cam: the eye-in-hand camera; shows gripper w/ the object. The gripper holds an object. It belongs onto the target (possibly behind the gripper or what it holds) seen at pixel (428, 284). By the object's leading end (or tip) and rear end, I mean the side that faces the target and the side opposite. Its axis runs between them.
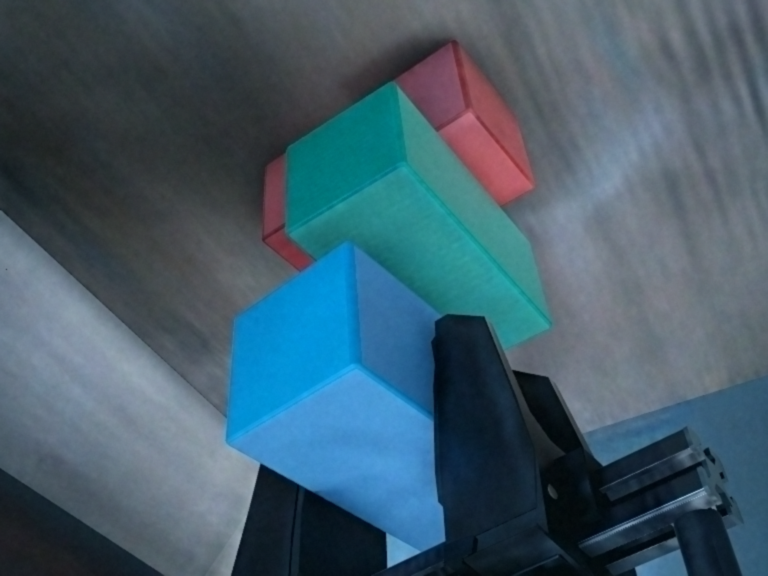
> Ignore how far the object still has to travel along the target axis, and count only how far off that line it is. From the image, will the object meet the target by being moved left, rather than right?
No
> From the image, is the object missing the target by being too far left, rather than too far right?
Yes
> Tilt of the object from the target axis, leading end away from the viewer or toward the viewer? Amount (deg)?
Away, 1°
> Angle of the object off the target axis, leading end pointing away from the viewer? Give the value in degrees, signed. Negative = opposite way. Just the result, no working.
1
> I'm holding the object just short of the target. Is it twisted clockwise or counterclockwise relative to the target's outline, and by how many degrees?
Counterclockwise, 5 degrees.
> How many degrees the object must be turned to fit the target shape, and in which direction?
5° clockwise
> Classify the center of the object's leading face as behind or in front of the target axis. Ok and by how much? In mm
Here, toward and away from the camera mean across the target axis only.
In front, 2.9 mm
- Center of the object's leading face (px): (397, 358)
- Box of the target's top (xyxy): [280, 159, 556, 381]
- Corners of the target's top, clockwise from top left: (280, 233), (405, 159), (556, 329), (445, 381)
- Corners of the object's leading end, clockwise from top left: (231, 316), (348, 236), (543, 395), (435, 452)
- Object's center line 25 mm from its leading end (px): (408, 468)
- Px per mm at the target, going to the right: 4.7
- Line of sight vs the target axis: 46°
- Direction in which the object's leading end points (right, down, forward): [-0.06, -0.71, 0.71]
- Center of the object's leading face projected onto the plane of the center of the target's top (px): (390, 279)
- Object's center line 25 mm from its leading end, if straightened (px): (408, 469)
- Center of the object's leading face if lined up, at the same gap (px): (438, 363)
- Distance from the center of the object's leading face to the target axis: 8.3 mm
